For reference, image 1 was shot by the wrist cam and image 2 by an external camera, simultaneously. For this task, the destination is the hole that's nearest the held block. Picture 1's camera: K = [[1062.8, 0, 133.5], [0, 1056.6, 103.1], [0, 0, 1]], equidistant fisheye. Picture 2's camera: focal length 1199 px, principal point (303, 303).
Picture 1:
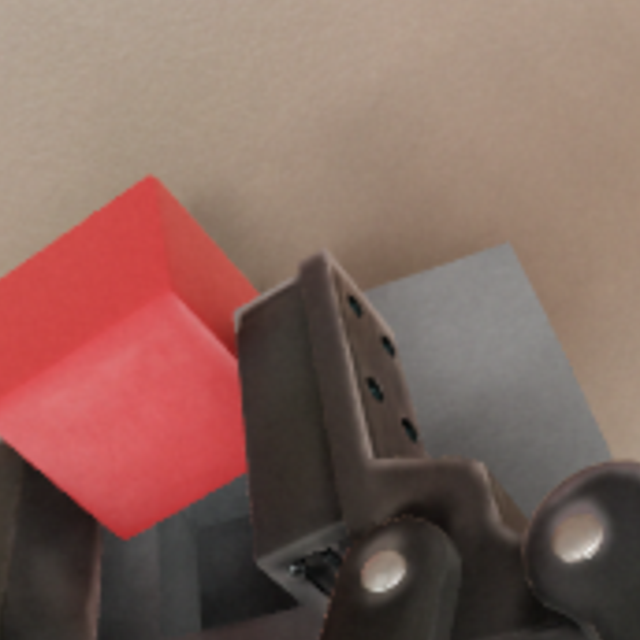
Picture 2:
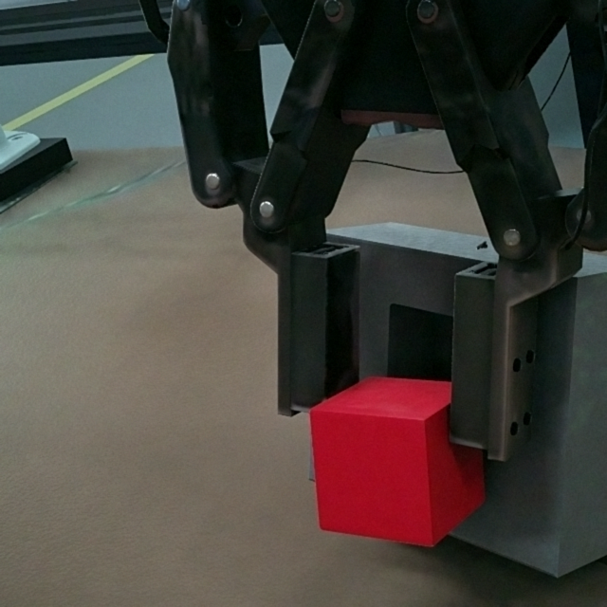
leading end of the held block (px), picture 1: (202, 421)
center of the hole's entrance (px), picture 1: (269, 516)
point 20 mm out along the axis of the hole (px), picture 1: (230, 438)
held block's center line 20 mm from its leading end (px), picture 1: (128, 347)
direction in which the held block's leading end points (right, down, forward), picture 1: [0.61, 0.72, 0.34]
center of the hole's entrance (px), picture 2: (434, 375)
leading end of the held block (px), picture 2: (426, 437)
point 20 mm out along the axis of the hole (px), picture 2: (387, 387)
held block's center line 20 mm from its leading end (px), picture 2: (395, 459)
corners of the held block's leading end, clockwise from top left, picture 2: (368, 374), (480, 382), (486, 502), (377, 488)
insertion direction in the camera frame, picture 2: [0.74, -0.12, 0.67]
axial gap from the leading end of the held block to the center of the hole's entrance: 9.9 mm
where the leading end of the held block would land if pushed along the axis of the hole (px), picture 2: (449, 430)
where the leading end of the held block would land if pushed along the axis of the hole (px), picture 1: (221, 458)

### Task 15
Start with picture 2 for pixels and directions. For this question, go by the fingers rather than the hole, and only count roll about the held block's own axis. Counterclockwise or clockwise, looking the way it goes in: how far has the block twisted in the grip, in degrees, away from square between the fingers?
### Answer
counterclockwise, 5.8 degrees

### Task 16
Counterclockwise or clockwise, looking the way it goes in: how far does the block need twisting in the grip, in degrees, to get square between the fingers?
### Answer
clockwise, 5.8 degrees

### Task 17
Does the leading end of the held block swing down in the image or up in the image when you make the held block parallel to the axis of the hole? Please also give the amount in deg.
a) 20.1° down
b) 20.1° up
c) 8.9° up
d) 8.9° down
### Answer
d

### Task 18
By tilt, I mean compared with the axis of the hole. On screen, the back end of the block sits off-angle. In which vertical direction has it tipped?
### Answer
Down

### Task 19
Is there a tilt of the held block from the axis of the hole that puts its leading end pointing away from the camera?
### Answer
yes

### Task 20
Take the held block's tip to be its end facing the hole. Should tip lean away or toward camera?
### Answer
toward

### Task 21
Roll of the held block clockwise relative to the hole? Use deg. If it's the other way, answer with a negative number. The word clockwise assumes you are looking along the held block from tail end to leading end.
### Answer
-5.1

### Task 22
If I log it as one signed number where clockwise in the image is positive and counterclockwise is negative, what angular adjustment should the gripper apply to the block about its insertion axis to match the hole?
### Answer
5.1°

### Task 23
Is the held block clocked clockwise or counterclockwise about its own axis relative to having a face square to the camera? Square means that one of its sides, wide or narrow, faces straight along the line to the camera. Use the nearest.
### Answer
clockwise
